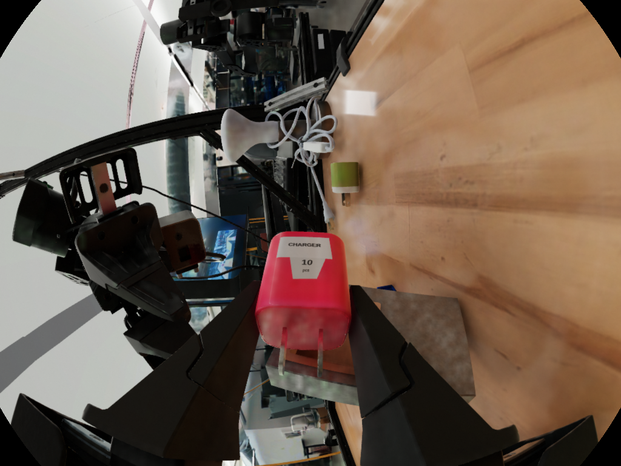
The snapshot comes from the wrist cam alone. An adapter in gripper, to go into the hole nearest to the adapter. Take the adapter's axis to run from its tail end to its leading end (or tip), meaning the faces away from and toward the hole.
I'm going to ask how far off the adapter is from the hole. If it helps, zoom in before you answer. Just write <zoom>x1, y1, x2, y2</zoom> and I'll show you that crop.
<zoom>170, 170, 450, 450</zoom>
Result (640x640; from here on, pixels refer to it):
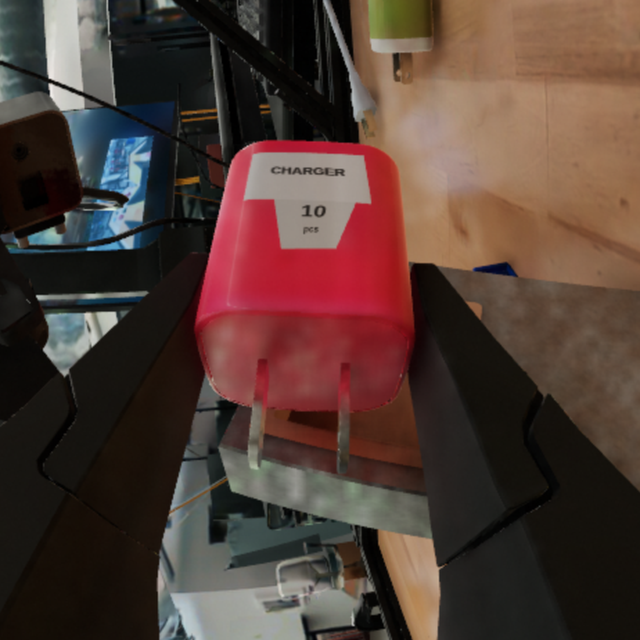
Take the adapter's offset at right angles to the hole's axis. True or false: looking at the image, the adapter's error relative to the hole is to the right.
False
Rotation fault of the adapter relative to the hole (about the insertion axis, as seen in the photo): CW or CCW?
CCW
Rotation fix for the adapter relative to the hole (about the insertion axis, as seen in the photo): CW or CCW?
CW
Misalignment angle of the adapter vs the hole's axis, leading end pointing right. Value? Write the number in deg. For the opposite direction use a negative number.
-2
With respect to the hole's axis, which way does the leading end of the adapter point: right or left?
left
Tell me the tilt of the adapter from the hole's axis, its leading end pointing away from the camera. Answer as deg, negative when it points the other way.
+10
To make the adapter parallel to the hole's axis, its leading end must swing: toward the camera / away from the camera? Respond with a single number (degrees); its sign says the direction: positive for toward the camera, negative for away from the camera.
+10
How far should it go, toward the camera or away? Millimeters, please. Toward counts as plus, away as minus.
+0.8 mm
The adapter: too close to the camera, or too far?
Too far
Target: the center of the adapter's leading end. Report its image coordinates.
(309, 327)
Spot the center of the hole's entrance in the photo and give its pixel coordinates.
(379, 363)
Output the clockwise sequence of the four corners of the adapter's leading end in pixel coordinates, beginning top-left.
(258, 254), (369, 258), (373, 414), (237, 408)
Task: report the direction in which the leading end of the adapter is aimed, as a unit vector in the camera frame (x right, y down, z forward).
[-0.01, 0.78, 0.62]
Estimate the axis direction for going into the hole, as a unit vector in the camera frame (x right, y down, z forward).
[0.01, 0.88, 0.47]
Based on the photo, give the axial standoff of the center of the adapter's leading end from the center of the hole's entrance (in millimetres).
10.0 mm
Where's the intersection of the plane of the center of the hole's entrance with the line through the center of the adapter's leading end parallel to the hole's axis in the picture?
(311, 359)
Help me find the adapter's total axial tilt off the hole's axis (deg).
11 degrees
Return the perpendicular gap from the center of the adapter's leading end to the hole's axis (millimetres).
14.4 mm
